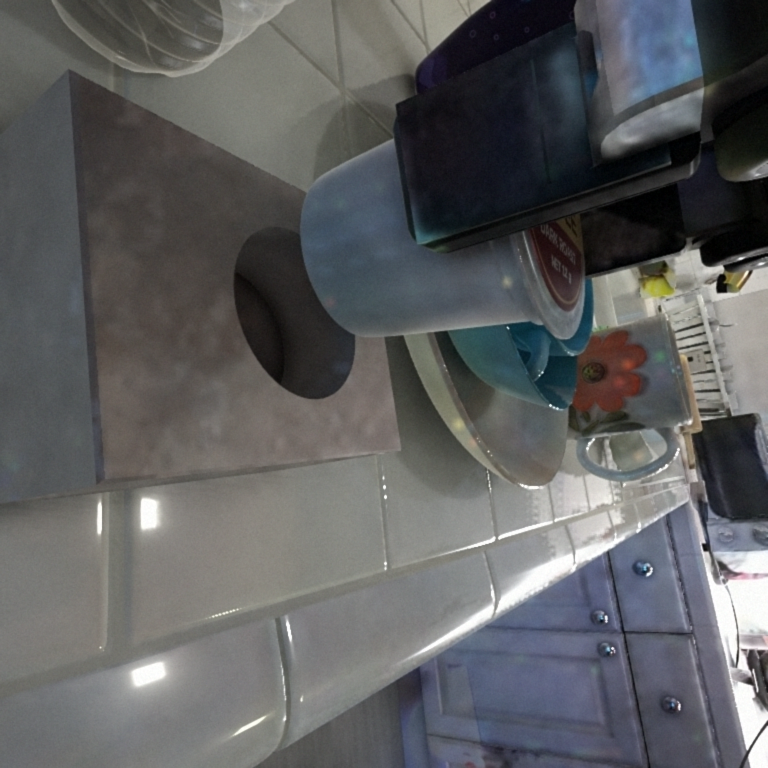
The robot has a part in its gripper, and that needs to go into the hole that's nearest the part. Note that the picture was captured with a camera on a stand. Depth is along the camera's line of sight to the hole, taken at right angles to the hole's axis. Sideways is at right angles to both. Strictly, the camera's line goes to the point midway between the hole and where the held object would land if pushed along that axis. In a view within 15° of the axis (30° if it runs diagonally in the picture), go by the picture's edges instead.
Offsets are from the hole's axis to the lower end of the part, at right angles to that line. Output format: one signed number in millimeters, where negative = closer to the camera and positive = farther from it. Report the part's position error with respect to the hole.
6.7

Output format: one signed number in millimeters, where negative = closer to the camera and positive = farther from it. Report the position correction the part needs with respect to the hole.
-6.7

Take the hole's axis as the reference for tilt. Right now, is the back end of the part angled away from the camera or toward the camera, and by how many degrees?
Toward the camera, 3 degrees

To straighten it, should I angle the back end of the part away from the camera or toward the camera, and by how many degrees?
Away from the camera, 3 degrees

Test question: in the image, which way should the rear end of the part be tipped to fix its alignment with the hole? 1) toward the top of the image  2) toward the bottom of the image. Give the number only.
1

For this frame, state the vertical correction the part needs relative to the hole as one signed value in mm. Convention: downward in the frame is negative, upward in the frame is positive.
-7.7 mm

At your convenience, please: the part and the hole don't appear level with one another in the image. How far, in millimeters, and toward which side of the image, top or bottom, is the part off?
Toward the top, 7.7 mm
